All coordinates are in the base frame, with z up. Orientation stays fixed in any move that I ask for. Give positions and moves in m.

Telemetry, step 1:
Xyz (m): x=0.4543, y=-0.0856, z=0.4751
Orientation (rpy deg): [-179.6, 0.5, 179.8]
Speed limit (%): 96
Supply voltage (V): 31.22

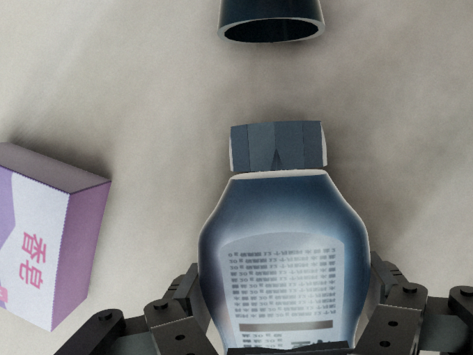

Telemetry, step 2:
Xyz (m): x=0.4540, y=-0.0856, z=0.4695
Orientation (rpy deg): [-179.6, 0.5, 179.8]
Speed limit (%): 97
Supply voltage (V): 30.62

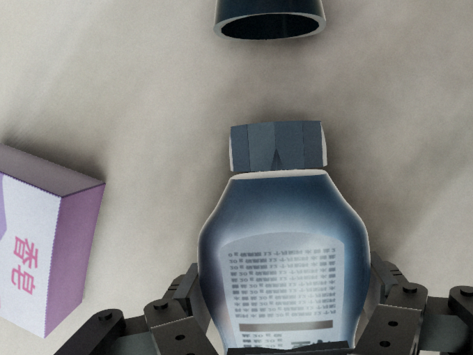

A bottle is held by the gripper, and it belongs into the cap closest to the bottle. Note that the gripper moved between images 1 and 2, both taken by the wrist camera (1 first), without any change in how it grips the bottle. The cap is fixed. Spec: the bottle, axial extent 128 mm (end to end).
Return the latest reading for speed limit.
97%
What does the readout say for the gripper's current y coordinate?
-0.0856 m
